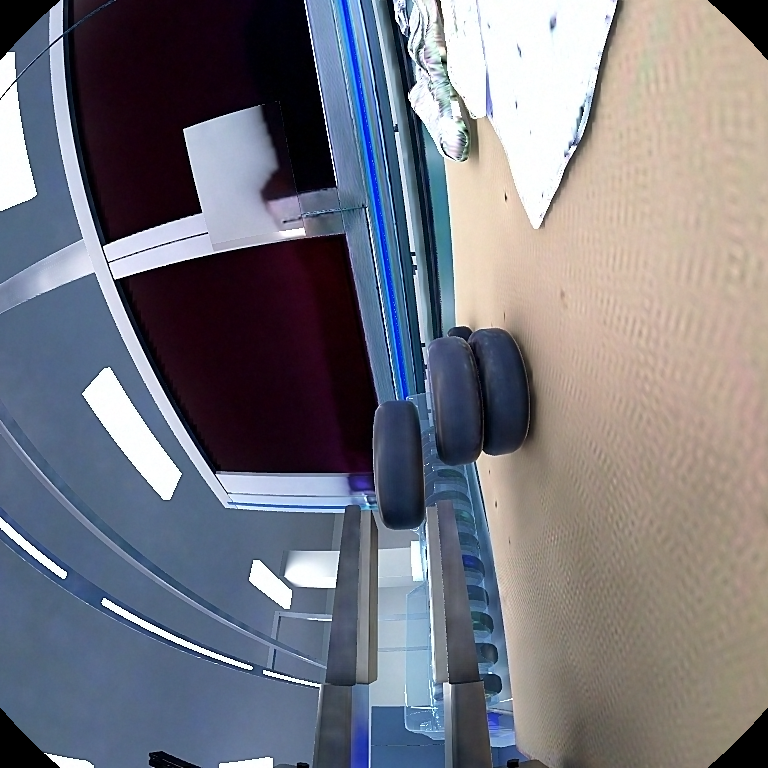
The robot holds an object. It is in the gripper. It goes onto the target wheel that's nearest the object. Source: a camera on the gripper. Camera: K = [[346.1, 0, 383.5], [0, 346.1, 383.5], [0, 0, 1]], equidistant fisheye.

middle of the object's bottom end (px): (421, 463)
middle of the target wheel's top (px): (431, 403)
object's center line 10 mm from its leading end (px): (392, 465)
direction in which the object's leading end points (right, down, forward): [1.00, -0.07, -0.06]
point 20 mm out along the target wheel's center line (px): (373, 409)

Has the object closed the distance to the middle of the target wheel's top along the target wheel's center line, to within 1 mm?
no
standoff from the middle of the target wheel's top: 5.5 mm
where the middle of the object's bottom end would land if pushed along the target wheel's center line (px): (438, 461)

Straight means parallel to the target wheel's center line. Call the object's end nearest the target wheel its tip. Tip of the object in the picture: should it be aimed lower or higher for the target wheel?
higher

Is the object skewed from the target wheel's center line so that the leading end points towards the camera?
no

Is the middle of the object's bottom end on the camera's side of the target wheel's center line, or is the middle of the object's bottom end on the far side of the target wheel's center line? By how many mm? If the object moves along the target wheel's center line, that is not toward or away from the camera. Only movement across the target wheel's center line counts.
Unclear from this view: probably between 13.0 mm to the camera's side and 3.0 mm to the far side. A closer look or another angle would help.
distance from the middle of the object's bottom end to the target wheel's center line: 20.0 mm
